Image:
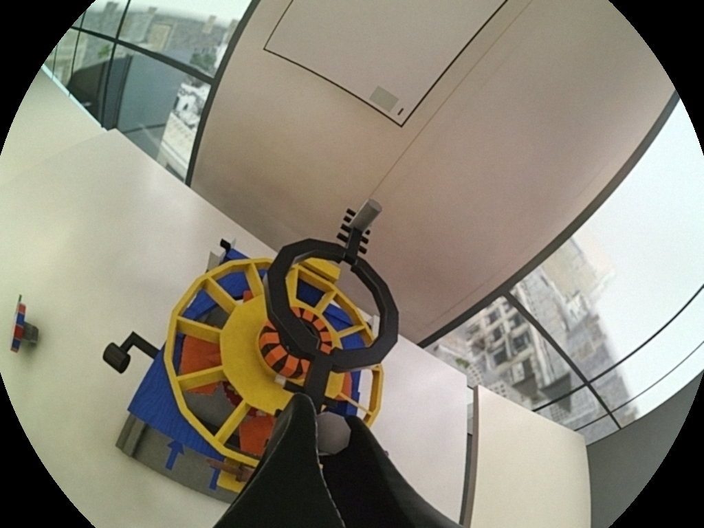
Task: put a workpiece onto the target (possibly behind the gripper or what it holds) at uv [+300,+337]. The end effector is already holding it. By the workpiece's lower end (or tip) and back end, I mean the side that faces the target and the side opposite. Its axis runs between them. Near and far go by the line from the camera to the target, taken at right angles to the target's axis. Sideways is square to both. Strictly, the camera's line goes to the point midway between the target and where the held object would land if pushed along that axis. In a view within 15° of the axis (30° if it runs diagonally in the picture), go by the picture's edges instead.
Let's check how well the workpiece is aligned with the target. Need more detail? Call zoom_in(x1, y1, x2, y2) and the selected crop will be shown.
zoom_in(80, 158, 450, 528)
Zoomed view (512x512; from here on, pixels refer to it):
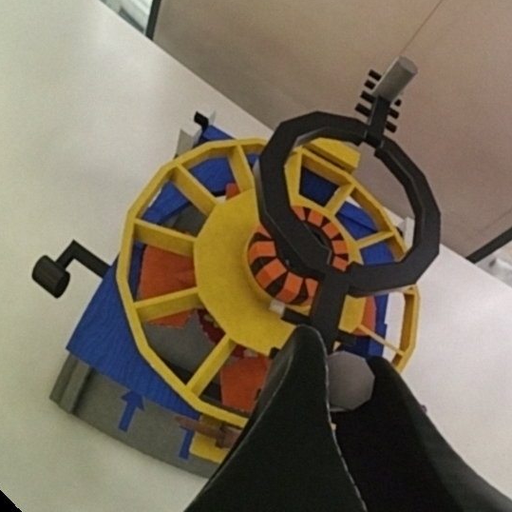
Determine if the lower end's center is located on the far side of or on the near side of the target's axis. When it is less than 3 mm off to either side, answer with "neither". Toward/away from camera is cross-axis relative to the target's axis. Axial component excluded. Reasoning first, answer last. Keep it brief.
Lower end at [351, 200], target at [305, 248]
Gap along the axis ≈ 73.0 mm
Pushed straight on, it lands at [292, 263]
Its miss has a component of 20.0 px to the near side
Scale that way ≈ 1.39 px/mm
Offset = 20.0 / 1.39 = 14.4 mm
Answer: Near side
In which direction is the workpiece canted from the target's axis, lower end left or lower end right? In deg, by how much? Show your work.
Lower end at [351, 200]
30 mm back along its center line: [390, 159]
If it were straight, that would be at [389, 158]
The difference has a component of 0.5 px right
At about 2.66 px/mm, that's 0.5 / 2.66 = 0.2 mm
Its back end leans asin(0.2 / 30) = 0° that way
Answer: 0°
